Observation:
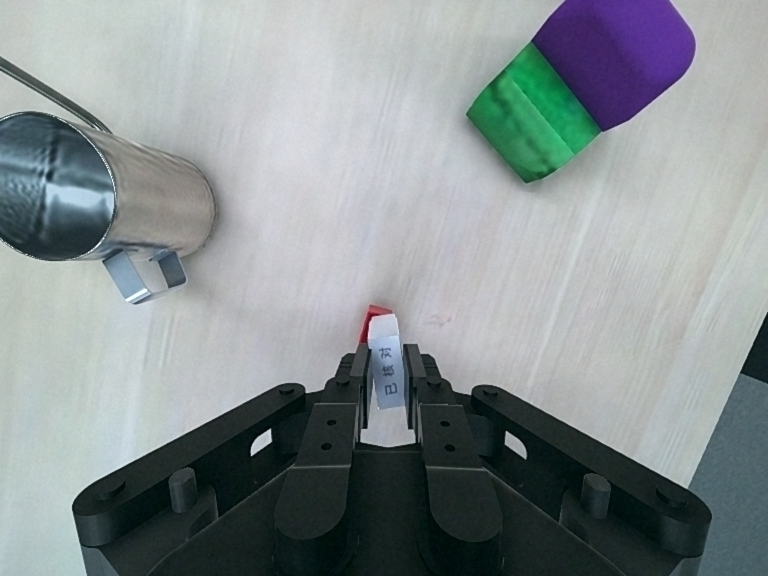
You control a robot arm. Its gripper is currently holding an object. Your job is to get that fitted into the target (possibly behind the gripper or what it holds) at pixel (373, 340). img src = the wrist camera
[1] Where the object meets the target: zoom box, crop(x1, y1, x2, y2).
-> crop(310, 290, 450, 430)
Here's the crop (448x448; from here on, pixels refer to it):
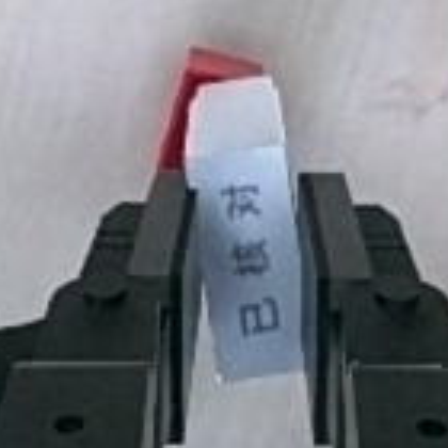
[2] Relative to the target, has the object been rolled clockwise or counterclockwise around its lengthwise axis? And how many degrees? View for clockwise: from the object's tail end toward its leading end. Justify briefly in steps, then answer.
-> Across its leading end, its midline runs from (210, 169) to (283, 158)
Matched to the target, that would run from (211, 153) to (282, 173)
So it's rolled about 25° counterclockwise
=> counterclockwise, 25°
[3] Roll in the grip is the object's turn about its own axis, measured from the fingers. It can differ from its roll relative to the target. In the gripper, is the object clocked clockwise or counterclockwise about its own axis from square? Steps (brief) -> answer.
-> Across its leading end, its midline runs from (210, 169) to (283, 158)
Square in the fingers, that would run from (210, 163) to (283, 163)
So it's rolled about 9° counterclockwise
=> counterclockwise
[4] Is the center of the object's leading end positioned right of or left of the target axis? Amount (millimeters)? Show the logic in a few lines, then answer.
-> Leading end at (246, 163), target at (203, 162)
Gap along the axis ≈ 2.5 mm
Pushed straight in, it lands at (246, 159)
Its miss has a component of 43.5 px right
Scale that way ≈ 4.87 px/mm
Offset = 43.5 / 4.87 = 8.9 mm
=> right, 8.9 mm
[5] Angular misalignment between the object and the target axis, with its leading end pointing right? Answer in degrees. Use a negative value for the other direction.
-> 0
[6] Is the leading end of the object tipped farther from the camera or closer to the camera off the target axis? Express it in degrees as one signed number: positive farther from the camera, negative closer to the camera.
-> 5
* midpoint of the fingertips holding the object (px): (250, 251)
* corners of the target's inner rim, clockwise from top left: (189, 72), (263, 93), (216, 250), (143, 230)
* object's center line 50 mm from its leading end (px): (250, 239)
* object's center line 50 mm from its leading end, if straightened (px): (251, 268)
